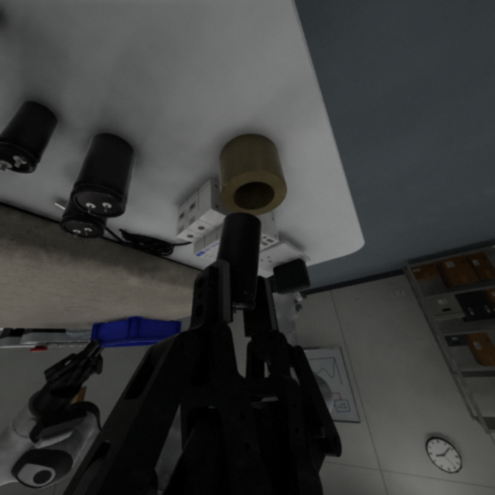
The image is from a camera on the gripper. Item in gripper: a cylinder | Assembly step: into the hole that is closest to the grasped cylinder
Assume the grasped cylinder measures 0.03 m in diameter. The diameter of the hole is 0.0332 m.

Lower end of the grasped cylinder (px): (242, 222)
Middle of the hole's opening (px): (253, 197)
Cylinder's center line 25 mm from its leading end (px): (238, 251)
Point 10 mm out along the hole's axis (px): (255, 206)
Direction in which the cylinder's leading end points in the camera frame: [0.10, -0.90, 0.42]
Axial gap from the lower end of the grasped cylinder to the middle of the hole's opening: 20.3 mm
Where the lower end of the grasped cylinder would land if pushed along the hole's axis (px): (240, 201)
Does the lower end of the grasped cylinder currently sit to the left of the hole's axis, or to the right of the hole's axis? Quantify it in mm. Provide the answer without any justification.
11.2 mm left
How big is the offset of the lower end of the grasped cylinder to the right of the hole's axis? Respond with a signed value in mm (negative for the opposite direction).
-11.2
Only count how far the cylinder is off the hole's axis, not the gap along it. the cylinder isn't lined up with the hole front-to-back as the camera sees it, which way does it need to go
forward, toward the camera
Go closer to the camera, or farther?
Closer.
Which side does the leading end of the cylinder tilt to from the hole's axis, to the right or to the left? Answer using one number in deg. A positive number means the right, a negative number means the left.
11
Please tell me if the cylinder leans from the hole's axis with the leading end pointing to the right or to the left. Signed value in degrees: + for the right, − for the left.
11
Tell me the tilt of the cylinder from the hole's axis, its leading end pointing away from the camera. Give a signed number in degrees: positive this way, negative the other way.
-1
